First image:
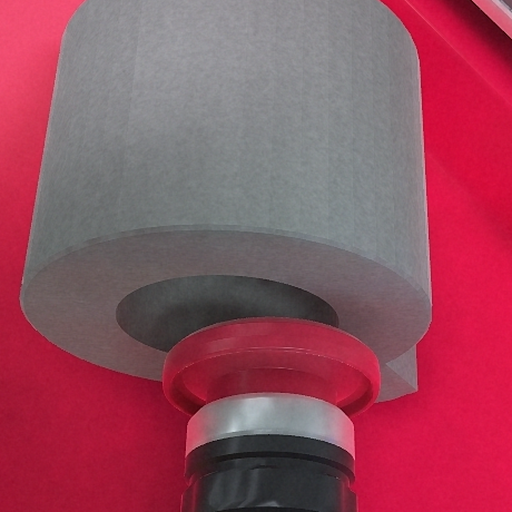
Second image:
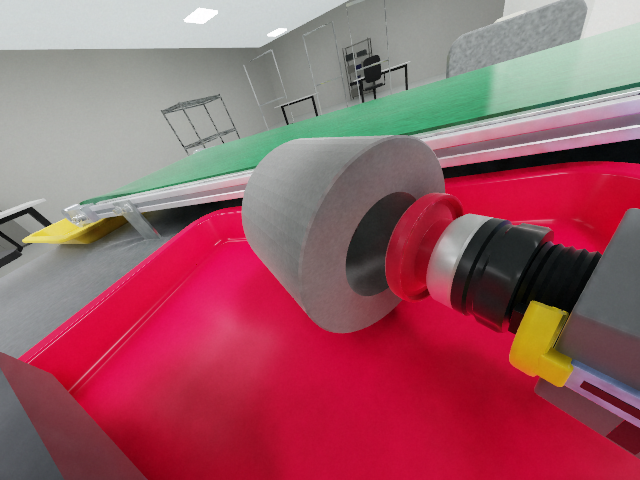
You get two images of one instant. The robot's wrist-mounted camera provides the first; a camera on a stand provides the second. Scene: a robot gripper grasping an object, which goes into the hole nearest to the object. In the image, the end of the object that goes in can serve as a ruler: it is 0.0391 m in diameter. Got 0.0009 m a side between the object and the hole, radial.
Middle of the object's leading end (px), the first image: (272, 352)
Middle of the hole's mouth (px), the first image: (227, 322)
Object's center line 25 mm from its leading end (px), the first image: (269, 488)
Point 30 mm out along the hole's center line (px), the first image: (218, 487)
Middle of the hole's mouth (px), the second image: (387, 247)
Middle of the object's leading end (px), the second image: (414, 244)
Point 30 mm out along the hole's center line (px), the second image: (479, 289)
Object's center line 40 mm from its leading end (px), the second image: (574, 299)
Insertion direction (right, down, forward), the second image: [-0.56, -0.34, 0.75]
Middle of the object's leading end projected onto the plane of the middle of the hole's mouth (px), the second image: (402, 240)
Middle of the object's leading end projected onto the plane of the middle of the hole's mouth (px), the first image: (273, 327)
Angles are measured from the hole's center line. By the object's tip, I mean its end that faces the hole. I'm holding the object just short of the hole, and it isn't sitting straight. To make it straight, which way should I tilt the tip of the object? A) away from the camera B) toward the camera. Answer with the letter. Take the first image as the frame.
B
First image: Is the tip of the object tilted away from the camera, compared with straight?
Yes
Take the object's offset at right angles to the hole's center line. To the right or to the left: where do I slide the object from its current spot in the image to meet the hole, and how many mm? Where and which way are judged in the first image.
To the left, 8.4 mm
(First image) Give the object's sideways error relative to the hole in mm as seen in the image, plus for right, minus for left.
+8.4 mm
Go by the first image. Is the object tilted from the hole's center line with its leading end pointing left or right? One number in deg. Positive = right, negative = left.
-0.6
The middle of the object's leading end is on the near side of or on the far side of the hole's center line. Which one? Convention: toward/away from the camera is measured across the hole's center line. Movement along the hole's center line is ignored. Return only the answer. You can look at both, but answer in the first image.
Far side
